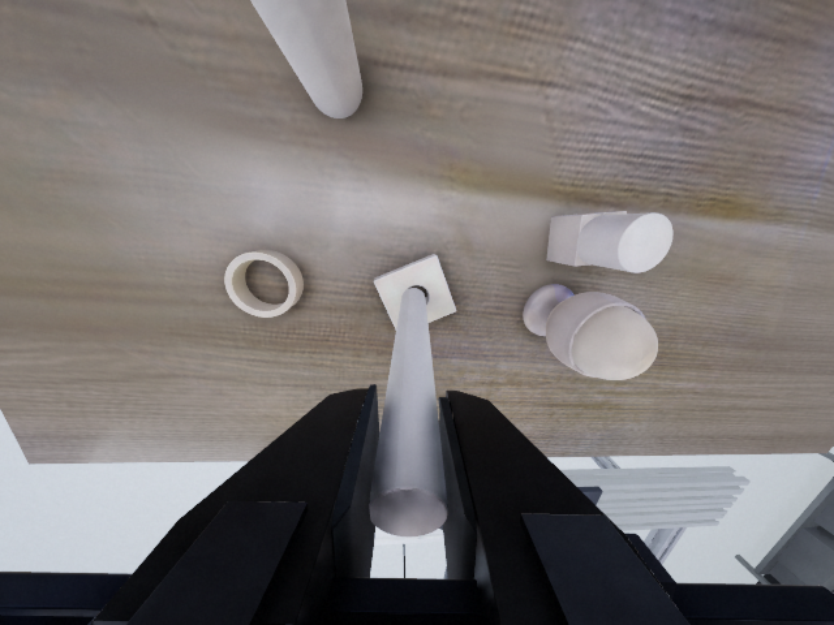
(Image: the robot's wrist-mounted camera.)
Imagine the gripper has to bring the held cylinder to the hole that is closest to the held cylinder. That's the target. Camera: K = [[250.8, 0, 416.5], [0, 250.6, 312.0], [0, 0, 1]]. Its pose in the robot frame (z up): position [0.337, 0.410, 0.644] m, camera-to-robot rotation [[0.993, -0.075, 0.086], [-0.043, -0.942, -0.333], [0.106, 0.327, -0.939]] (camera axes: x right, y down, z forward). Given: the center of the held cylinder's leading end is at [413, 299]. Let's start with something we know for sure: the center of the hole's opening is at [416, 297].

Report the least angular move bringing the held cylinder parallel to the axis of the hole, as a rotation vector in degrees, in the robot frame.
[-4, 7, 0]

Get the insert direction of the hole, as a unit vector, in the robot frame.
[0.00, 0.00, -1.00]

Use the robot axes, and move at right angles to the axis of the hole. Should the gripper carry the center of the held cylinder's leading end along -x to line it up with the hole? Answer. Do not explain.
no

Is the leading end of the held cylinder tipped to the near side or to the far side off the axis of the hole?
near side

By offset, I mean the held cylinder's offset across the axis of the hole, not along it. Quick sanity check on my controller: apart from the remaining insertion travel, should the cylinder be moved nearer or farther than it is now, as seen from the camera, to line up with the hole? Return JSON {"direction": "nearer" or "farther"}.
{"direction": "farther"}

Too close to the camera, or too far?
Too close.

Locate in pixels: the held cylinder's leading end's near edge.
[409, 288]

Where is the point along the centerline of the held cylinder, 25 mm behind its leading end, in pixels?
[412, 315]

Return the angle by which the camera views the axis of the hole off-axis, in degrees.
17

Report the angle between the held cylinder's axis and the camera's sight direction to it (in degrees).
20

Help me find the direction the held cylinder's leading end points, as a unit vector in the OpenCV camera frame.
[0.01, -0.39, 0.92]

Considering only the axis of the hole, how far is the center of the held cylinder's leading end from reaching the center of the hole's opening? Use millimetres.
Can't tell exactly from this far: roughly 3 to 21 mm. A closer look would settle it.

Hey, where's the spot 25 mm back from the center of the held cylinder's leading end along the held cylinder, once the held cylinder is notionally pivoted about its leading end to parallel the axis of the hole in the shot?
[417, 312]

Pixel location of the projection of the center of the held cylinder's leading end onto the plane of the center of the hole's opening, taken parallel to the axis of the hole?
[411, 292]

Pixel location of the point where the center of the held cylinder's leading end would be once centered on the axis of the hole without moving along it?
[419, 305]
